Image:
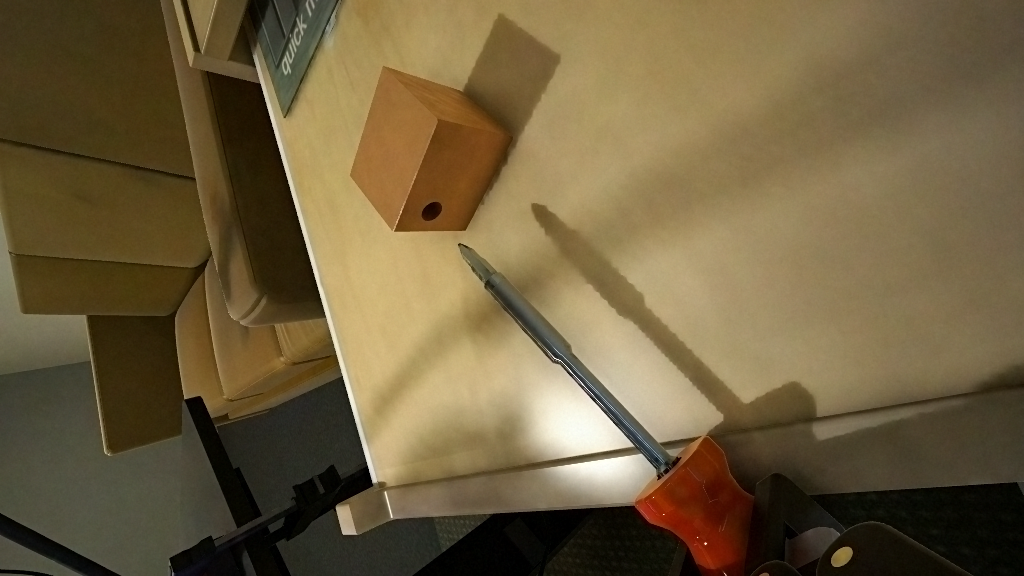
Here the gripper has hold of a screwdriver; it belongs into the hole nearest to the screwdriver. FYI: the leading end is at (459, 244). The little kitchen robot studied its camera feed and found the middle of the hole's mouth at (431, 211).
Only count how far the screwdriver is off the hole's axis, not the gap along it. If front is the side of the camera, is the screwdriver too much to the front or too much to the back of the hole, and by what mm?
Too much to the front, 2 mm.

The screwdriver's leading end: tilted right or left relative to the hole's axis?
left

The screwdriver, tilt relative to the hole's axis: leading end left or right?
left

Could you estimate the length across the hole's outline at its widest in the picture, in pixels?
23

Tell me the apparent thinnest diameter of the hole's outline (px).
15

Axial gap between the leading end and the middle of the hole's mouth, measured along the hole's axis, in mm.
23 mm

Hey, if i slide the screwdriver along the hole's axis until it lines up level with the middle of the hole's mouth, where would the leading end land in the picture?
(429, 209)

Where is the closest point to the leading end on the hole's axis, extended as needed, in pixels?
(461, 245)

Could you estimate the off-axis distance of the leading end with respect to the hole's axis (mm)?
2
